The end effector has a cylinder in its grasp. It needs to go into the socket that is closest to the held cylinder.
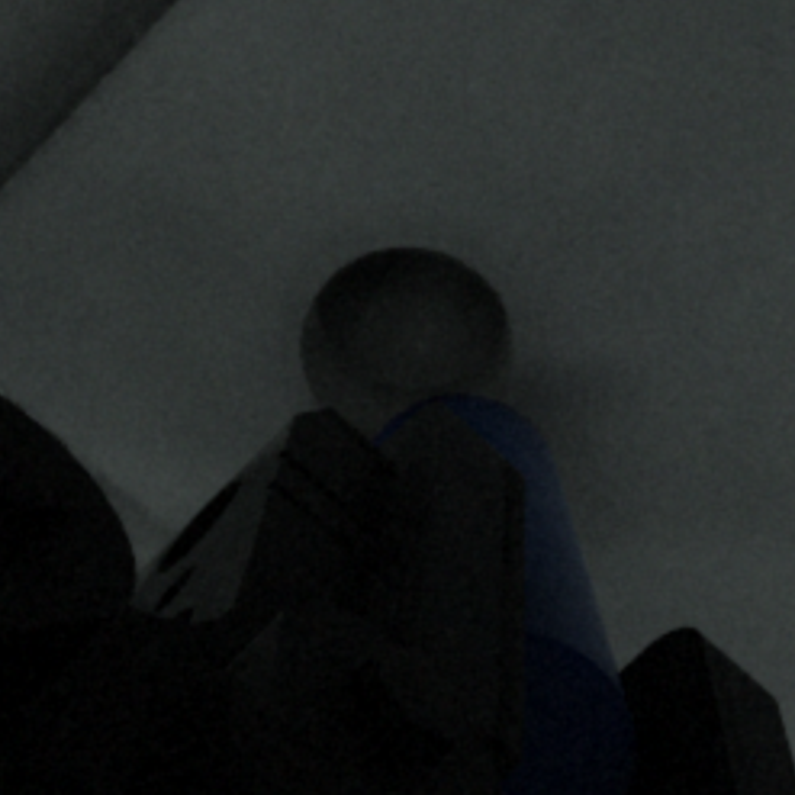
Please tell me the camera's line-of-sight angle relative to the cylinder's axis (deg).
18

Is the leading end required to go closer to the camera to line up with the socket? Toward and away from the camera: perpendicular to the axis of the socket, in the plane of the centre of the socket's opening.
yes

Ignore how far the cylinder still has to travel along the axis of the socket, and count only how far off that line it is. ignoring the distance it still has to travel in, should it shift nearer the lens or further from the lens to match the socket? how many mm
nearer the lens, 9.9 mm

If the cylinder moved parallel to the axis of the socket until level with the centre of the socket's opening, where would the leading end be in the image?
[458, 467]

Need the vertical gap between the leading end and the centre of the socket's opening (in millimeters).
4.6

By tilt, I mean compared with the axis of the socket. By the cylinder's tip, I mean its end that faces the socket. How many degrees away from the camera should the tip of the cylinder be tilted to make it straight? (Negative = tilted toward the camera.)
-5°

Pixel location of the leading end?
[457, 489]

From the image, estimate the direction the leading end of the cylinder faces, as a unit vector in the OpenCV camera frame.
[-0.13, -0.19, 0.97]

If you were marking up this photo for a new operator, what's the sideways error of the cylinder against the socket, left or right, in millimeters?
Right, 4.7 mm

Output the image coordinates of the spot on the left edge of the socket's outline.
[300, 343]

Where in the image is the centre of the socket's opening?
[407, 349]

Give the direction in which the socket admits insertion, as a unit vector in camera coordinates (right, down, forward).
[-0.06, -0.27, 0.96]
